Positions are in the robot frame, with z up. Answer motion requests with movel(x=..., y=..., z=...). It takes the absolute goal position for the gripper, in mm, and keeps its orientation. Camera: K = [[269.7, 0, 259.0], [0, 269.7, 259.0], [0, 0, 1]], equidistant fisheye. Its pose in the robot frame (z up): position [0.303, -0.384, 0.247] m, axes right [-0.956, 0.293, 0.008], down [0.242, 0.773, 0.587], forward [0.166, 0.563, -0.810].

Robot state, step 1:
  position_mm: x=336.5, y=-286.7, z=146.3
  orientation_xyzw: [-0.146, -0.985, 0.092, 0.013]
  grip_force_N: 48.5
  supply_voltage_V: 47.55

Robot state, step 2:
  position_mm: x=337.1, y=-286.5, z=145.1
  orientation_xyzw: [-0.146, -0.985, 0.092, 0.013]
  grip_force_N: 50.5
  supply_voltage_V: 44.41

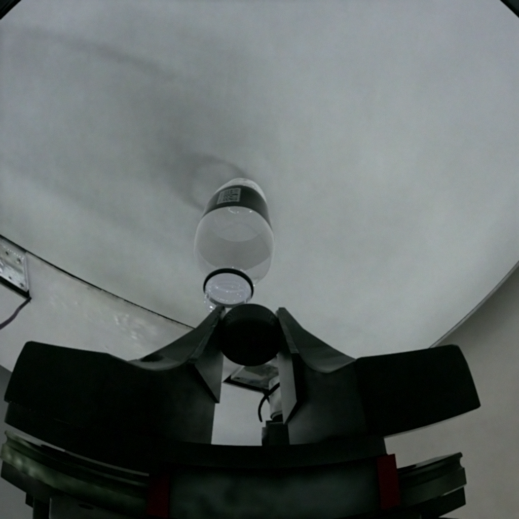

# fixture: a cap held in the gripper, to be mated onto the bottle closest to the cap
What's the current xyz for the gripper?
x=337.1, y=-286.5, z=145.1

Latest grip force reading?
50.5 N

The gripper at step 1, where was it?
x=336.5, y=-286.7, z=146.3

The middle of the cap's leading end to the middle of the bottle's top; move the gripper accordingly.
movel(x=350.7, y=-289.1, z=128.5)
